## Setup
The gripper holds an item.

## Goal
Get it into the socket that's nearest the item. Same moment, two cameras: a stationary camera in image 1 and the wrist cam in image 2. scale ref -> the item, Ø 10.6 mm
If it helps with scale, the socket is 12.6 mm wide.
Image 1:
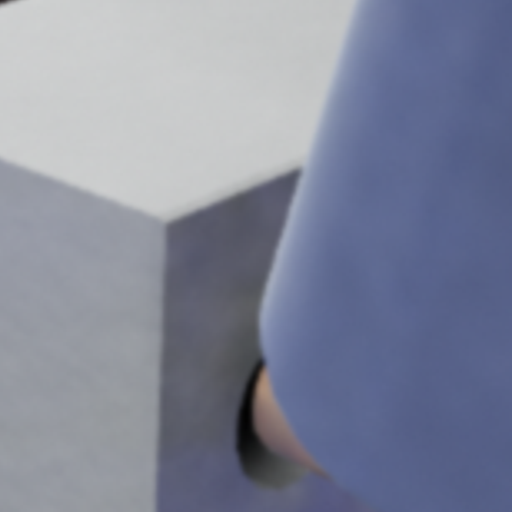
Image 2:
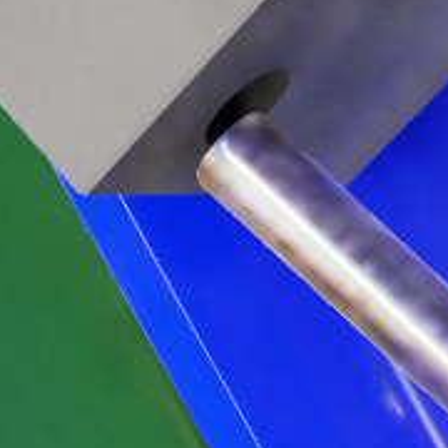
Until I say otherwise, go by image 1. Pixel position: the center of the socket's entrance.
[295, 403]

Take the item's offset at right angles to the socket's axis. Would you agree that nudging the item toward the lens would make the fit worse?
Yes

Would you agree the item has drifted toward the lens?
Yes

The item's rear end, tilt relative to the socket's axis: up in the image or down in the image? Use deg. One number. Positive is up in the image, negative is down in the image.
-4

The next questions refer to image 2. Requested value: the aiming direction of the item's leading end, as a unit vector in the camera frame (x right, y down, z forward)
[-0.74, -0.68, -0.02]

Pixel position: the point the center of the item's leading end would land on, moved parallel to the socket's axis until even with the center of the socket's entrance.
[211, 127]

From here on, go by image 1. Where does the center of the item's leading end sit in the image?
[296, 374]

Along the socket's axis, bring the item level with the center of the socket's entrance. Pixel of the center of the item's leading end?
[265, 362]

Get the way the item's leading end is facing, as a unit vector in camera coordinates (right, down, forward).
[-0.80, -0.40, 0.44]

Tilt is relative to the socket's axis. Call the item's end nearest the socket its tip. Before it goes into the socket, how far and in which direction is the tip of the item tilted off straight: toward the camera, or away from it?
7° toward the camera

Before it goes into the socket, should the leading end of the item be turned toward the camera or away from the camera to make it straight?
away

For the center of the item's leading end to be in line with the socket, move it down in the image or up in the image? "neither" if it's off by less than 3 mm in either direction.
neither

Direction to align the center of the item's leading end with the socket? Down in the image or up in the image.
Down

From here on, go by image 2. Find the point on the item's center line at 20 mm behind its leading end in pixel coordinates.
[357, 264]

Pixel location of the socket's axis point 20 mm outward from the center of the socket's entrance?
[361, 234]

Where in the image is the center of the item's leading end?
[227, 145]

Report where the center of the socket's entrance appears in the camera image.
[247, 107]
